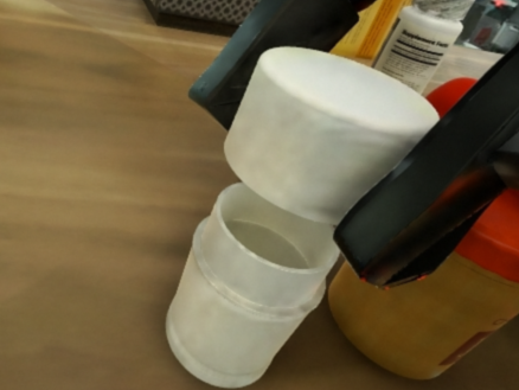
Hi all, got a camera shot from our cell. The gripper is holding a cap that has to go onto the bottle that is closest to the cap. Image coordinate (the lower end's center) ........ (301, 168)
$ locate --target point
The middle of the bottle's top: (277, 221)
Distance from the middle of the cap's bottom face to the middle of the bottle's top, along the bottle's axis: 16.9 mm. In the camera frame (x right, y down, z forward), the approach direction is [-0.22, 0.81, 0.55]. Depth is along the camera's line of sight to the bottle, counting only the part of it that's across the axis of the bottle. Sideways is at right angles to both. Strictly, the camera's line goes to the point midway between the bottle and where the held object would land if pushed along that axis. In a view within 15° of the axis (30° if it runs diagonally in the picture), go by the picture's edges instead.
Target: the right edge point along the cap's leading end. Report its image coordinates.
(384, 207)
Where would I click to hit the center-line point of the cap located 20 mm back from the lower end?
(348, 79)
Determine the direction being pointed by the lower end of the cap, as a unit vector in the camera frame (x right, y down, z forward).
[-0.22, 0.80, 0.55]
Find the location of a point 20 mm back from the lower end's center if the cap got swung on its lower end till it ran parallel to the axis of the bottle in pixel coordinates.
(348, 79)
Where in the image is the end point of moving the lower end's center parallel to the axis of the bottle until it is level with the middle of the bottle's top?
(271, 227)
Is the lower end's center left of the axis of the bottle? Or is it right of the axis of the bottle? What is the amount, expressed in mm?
left, 1 mm
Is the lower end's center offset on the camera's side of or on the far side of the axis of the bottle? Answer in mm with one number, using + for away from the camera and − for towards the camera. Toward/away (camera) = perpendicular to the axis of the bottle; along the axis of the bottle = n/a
-3
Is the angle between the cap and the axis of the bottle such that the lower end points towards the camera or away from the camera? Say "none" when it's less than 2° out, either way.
none
